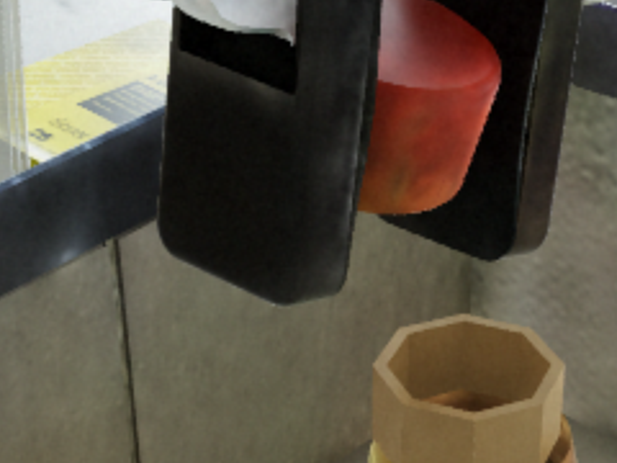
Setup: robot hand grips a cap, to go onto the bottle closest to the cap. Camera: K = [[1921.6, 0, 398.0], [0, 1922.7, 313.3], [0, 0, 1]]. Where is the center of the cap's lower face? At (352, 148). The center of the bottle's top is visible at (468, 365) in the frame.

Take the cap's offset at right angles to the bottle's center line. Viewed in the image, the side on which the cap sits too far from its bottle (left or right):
Left

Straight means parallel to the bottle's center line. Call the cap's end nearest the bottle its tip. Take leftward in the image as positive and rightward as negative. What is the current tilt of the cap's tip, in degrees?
15°

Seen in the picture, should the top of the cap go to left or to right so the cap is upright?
left

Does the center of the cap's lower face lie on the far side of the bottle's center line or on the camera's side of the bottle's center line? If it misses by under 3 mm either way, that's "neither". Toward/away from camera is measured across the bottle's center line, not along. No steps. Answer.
neither

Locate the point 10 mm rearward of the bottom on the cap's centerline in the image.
(379, 63)

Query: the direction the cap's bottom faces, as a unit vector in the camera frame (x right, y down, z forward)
[-0.28, 0.81, 0.52]

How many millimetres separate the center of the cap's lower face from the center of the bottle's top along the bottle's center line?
26.9 mm

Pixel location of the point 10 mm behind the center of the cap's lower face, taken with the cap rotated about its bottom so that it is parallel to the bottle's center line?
(353, 59)

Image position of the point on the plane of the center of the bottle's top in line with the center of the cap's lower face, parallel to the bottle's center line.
(351, 365)
